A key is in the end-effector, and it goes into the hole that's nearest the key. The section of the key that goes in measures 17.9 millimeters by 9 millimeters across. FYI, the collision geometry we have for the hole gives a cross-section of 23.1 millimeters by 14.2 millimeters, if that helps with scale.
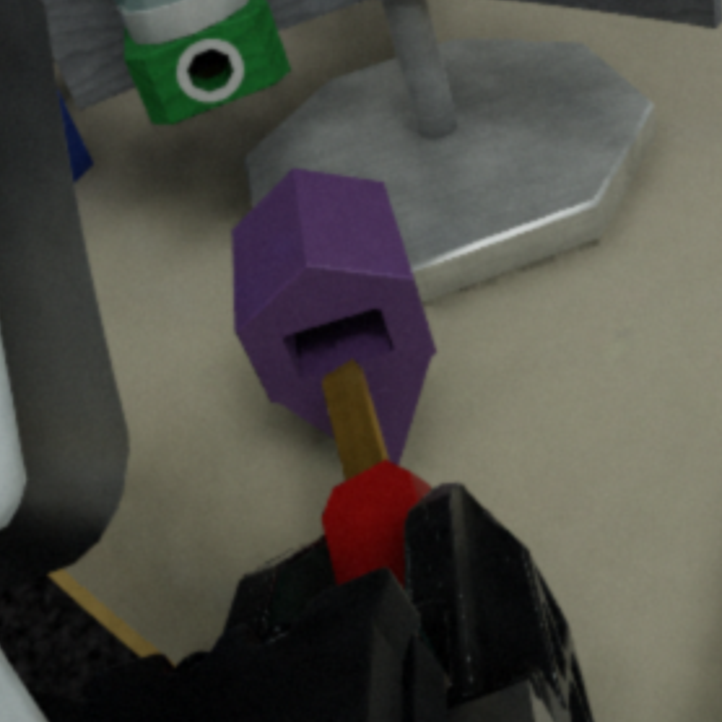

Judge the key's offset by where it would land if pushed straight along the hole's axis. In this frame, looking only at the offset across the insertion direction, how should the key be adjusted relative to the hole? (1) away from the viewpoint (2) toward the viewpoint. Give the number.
1

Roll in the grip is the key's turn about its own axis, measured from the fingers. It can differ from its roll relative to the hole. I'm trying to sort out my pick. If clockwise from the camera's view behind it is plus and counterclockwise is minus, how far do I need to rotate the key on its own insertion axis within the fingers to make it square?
8°

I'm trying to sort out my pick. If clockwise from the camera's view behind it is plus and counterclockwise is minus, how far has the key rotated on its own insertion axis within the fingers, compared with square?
-8°

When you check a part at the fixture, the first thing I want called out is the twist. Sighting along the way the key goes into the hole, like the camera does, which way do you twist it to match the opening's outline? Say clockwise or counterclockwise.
clockwise

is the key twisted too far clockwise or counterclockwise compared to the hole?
counterclockwise

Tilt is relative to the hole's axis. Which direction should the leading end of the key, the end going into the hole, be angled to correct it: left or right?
right

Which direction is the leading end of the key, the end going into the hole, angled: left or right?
left

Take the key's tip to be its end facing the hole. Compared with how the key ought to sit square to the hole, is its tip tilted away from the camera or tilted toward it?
Toward it
